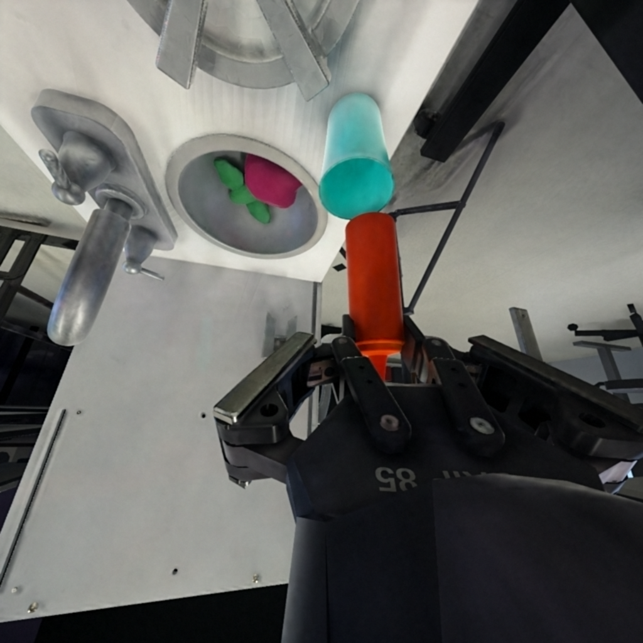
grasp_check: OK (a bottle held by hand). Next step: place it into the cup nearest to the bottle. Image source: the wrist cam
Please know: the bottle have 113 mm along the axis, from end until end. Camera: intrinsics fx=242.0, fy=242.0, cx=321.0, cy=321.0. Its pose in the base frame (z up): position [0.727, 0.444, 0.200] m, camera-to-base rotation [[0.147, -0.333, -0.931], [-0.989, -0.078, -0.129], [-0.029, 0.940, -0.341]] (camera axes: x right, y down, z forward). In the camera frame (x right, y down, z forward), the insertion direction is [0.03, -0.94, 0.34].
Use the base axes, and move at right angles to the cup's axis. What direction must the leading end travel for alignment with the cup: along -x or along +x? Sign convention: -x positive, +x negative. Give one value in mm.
-21.4
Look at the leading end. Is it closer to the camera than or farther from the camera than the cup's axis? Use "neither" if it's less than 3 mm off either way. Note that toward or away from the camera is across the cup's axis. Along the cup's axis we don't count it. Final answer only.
Farther
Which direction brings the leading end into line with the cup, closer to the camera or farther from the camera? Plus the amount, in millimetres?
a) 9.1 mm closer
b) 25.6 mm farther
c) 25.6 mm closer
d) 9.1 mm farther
c
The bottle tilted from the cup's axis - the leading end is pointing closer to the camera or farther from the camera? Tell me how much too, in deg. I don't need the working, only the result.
Closer, 6.9 degrees
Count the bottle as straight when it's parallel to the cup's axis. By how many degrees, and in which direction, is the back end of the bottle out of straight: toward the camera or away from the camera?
6.9°, away from the camera
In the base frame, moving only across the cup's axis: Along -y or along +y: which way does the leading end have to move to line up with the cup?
+y
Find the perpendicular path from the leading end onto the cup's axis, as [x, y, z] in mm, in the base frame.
[21.4, 16.3, 0.0]
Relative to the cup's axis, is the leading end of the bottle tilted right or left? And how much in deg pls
Left, 0.9 degrees
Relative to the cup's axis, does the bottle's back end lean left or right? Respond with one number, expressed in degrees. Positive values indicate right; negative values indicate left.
+0.9
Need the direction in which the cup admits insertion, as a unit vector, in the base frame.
[0.00, 0.00, -1.00]
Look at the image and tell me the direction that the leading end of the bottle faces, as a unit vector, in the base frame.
[0.11, 0.05, -0.99]
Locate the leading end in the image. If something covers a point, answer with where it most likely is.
[369, 227]
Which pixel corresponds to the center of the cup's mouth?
[355, 193]
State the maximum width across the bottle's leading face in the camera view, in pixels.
50 px
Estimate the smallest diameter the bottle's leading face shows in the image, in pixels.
29 px
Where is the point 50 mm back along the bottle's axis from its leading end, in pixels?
[373, 291]
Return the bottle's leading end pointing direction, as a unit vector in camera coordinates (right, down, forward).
[-0.01, -0.97, 0.23]
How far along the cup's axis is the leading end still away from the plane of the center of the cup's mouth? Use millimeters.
6.2 mm
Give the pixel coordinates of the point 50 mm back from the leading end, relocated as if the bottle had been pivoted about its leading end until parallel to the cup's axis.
[372, 288]
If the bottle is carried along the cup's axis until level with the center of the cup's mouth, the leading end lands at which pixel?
[369, 220]
